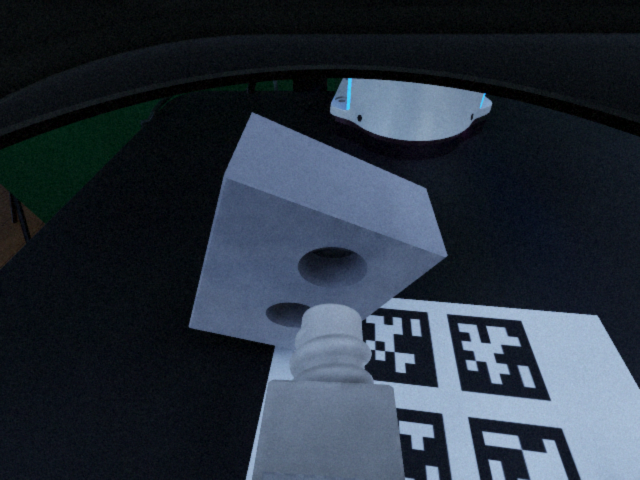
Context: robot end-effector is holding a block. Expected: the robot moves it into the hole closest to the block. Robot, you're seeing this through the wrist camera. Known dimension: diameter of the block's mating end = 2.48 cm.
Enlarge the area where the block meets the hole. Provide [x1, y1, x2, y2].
[170, 130, 520, 480]
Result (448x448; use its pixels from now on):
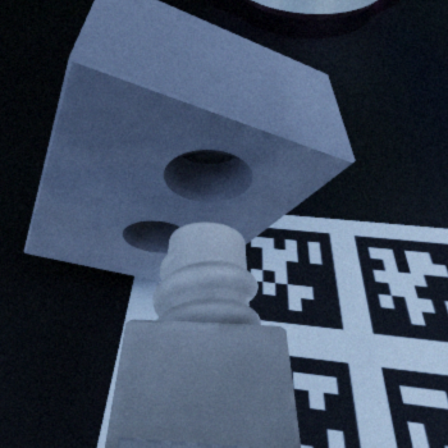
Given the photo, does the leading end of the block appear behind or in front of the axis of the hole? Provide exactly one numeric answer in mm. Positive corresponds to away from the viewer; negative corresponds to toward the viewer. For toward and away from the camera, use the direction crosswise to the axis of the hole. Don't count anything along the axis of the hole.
0.8
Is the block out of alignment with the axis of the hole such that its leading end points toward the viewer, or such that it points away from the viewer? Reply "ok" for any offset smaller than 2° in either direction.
Away
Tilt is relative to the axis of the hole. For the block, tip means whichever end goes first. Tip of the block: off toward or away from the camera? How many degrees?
Away, 4°
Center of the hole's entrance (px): [207, 178]
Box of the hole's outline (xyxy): [163, 149, 252, 202]
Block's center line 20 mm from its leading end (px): [205, 321]
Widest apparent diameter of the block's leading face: 76 px
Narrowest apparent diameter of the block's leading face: 40 px
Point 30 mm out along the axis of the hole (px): [205, 278]
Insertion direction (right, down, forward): [0.05, -0.75, 0.66]
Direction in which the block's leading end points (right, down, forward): [0.05, -0.70, 0.72]
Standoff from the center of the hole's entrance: 20.1 mm
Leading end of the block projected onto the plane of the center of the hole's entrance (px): [208, 179]
